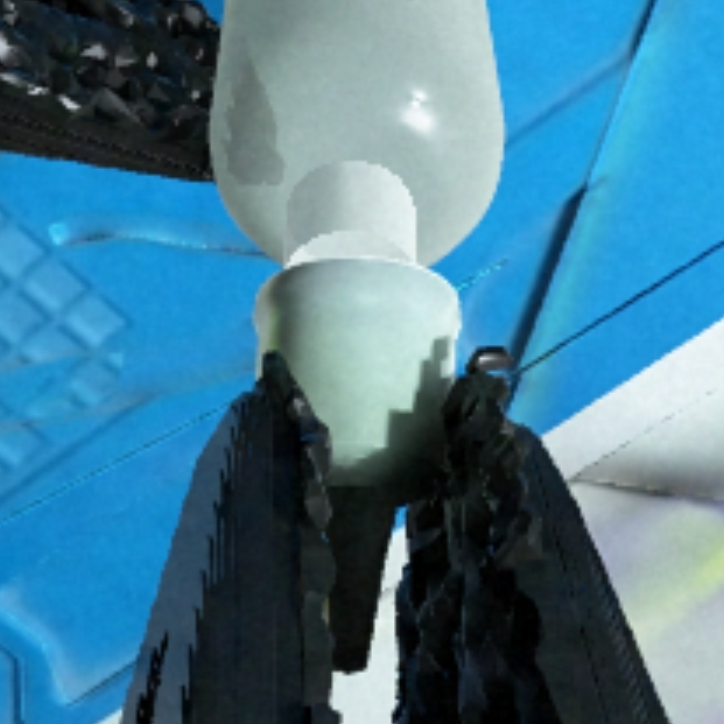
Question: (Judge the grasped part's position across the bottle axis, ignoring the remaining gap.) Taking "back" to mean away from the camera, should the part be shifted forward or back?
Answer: back

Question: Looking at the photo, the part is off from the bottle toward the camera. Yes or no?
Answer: Yes

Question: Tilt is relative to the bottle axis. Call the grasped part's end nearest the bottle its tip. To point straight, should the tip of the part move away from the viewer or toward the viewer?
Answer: away

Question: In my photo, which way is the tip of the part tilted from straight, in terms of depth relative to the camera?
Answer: Toward the camera

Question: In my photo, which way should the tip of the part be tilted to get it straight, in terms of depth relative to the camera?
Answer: Away from the camera
